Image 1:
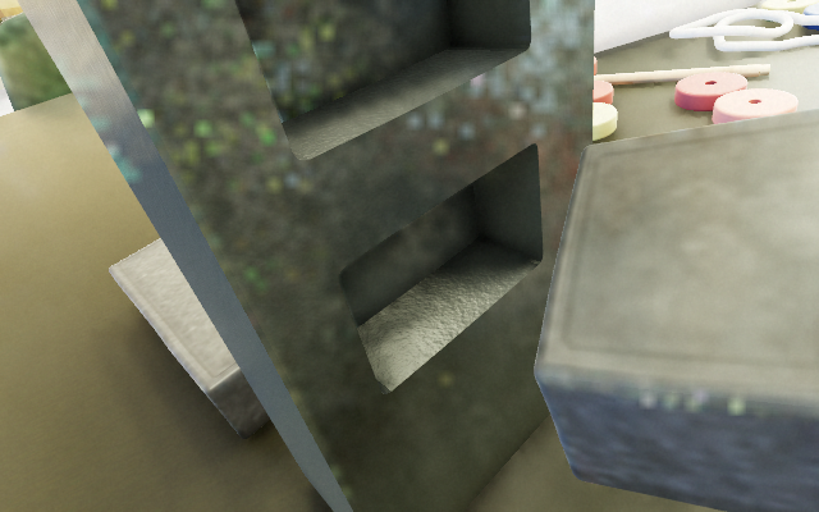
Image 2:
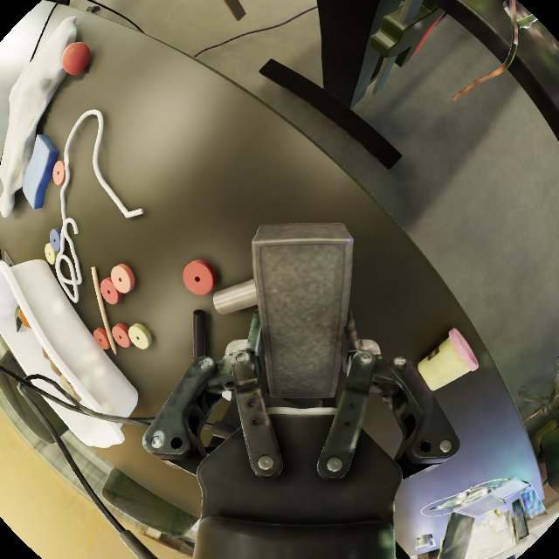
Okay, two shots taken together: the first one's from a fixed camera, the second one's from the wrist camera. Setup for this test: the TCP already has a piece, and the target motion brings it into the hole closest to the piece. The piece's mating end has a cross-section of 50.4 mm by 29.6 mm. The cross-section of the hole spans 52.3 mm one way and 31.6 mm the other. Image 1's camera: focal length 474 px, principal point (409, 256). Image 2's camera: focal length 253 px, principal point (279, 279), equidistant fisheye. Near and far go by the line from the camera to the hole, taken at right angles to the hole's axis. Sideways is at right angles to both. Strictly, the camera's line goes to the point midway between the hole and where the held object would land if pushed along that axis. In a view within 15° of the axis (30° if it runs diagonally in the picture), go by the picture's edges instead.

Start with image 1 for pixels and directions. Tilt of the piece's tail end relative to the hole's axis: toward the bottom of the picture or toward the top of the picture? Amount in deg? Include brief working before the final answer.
Leading end at (573, 297)
20 mm back along its center line: (714, 298)
If it were straight, that would be at (701, 351)
The difference has a component of 54.9 px toward the top of the picture
At about 7.02 px/mm, that's 54.9 / 7.02 = 7.8 mm
Its tail end leans asin(7.8 / 20) = 23° that way, so its leading end points toward the bottom of the picture
Final answer: 23 degrees up
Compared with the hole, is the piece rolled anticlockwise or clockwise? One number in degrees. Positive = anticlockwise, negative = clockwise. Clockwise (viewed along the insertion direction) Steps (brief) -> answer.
Across its leading end, its midline runs from (548, 434) to (591, 204)
Matched to the hole, that would run from (541, 415) to (594, 222)
So it's rolled about 10° anticlockwise
Final answer: +10
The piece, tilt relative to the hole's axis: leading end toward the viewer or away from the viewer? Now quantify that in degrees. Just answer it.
9 degrees toward
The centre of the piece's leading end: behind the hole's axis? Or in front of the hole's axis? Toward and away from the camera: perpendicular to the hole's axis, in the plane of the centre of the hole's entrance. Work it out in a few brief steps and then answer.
Image 1: leading end at (573, 297), hole at (462, 265)
Image 2: leading end at (302, 384), hole at (294, 401)
Let g be the gap along the axis, d the offset away from image 1's camera, and s the offset downward in image 1
s ≈ -2.7 mm
In image 1 it looks 19.2 mm out along the axis: 0.8 g + 0.6 d + 0.01 s = 19.2
In image 2 it looks -2.7 mm across the axis (right is positive): -0.85 d + 0.52 s = -2.7
Solving: g = 22.9 mm, d = 1.5 mm
Final answer: Behind
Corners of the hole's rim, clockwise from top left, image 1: (335, 272), (537, 139), (543, 260), (382, 400)
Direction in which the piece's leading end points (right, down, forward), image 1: [-0.85, 0.04, 0.53]
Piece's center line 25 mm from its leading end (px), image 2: (302, 364)
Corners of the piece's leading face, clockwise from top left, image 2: (273, 371), (331, 370), (334, 398), (270, 398)
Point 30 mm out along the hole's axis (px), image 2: (309, 380)
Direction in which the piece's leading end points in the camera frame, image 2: [0.05, 0.88, 0.47]
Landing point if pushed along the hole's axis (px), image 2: (291, 400)
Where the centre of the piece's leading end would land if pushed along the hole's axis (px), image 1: (472, 254)
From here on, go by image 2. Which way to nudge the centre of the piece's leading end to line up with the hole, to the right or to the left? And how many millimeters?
2.8 mm right
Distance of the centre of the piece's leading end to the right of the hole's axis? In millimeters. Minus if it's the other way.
-2.8
